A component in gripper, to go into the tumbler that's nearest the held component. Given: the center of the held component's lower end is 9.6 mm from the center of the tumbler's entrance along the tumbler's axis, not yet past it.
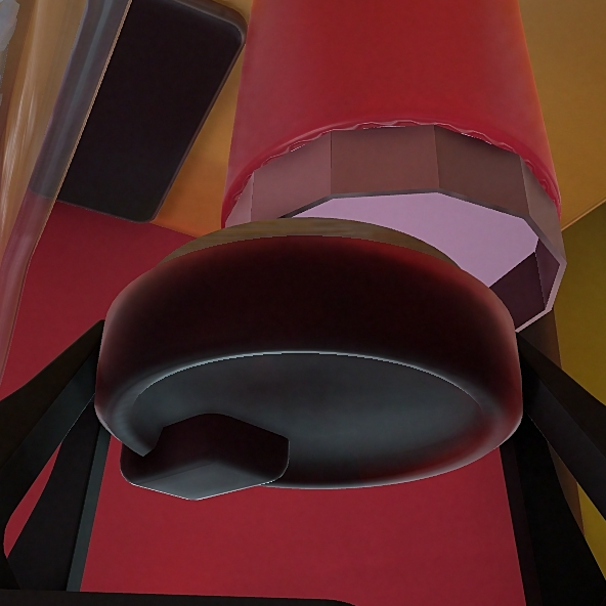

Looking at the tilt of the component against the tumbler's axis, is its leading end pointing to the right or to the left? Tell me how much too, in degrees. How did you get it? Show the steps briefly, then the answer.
Leading end at [307, 315]
30 mm back along its center line: [304, 449]
If it were straight, that would be at [304, 448]
The difference has a component of 0.4 px to the left
At about 5.06 px/mm, that's 0.4 / 5.06 = 0.1 mm
Its tail end leans asin(0.1 / 30) = 0° that way
Answer: 0°

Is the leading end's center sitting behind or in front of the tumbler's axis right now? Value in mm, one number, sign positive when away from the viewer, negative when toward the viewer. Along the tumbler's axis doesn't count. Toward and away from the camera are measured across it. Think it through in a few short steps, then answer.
Leading end at [307, 315], tumbler at [388, 293]
Gap along the axis ≈ 9.6 mm
Pushed straight in, it lands at [307, 278]
Its miss has a component of 16.8 px toward the viewer
Scale that way ≈ 2.3 px/mm
Offset = 16.8 / 2.3 = 7.3 mm
Answer: -7.3

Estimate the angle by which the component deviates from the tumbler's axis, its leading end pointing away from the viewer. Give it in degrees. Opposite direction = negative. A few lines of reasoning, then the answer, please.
Leading end at [307, 315]
30 mm back along its center line: [304, 449]
If it were straight, that would be at [304, 448]
The difference has a component of 0.6 px away from the viewer
At about 1.72 px/mm, that's 0.6 / 1.72 = 0.3 mm
Its tail end leans asin(0.3 / 30) = 1° that way, so its leading end points toward the viewer
Answer: -1
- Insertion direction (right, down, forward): [0.03, -0.86, 0.52]
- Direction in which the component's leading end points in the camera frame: [0.04, -0.86, 0.51]
